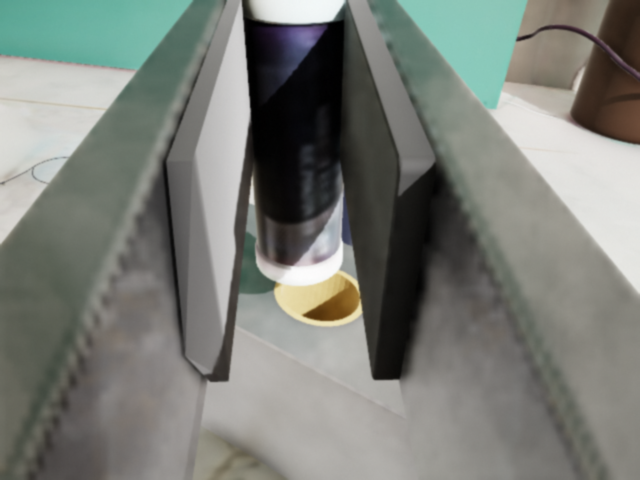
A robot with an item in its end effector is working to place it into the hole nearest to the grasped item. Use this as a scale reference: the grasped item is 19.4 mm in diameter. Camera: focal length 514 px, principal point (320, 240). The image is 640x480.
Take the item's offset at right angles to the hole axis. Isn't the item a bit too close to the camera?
Yes

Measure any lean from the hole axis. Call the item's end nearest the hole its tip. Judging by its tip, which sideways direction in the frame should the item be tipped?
Left

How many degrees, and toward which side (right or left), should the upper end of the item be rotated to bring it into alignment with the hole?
7° to the right

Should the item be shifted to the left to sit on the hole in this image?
No

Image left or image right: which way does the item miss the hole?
Image left

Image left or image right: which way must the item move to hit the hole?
Image right

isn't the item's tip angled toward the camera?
no
